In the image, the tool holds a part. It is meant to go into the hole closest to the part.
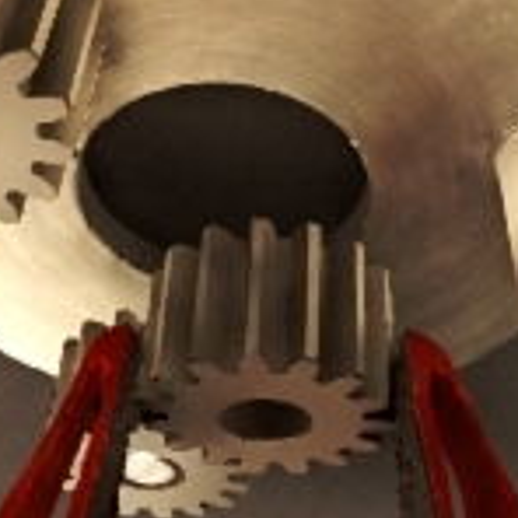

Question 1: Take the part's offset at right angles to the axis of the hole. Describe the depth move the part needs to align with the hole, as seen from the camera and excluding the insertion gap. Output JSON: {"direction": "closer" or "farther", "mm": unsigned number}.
{"direction": "closer", "mm": 14.1}
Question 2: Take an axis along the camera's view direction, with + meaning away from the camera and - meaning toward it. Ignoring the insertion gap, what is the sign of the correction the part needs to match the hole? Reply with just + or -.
-
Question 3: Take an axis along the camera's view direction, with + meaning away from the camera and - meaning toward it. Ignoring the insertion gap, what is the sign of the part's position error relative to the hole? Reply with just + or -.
+
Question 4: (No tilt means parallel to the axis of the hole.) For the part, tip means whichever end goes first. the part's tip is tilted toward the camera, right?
yes
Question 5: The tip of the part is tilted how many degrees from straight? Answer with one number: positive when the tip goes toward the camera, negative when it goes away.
+4°
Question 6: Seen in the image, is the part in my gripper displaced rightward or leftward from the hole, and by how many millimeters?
Rightward, 9.6 mm
